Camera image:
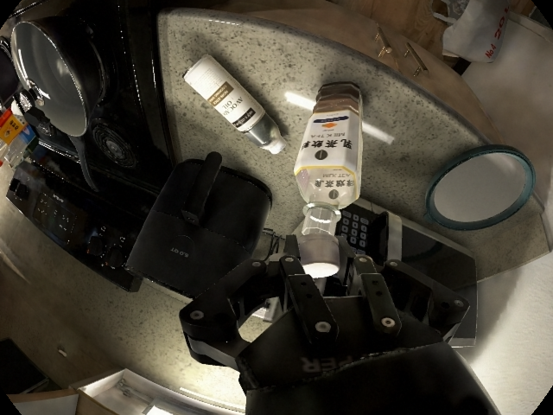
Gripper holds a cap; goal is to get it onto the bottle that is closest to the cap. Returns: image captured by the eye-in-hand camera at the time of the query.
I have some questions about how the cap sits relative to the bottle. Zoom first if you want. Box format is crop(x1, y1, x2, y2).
crop(260, 180, 380, 300)
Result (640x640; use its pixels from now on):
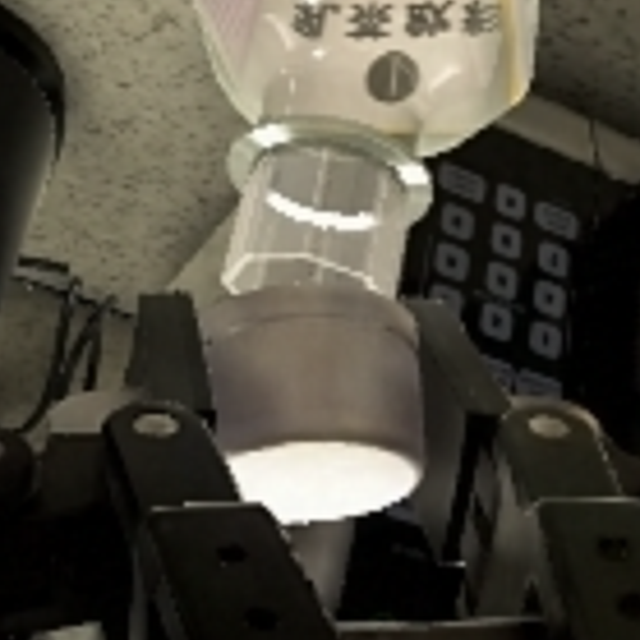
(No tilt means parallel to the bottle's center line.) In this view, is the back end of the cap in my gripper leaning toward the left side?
No
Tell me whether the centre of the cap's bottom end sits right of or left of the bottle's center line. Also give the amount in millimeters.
Right, 0.7 mm
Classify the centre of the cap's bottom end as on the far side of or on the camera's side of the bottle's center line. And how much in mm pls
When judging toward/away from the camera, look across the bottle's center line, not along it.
Camera's side, 13.2 mm
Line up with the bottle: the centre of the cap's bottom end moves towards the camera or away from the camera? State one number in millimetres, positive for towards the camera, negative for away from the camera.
-13.2
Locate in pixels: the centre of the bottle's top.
(305, 295)
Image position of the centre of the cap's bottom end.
(301, 336)
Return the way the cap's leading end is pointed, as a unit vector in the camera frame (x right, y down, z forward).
[0.04, -0.82, 0.57]
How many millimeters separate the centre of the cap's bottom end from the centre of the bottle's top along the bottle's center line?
12.6 mm
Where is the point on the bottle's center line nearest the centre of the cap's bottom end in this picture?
(289, 370)
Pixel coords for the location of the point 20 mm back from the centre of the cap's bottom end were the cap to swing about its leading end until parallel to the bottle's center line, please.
(270, 471)
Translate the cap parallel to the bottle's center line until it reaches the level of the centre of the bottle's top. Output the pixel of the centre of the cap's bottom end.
(318, 256)
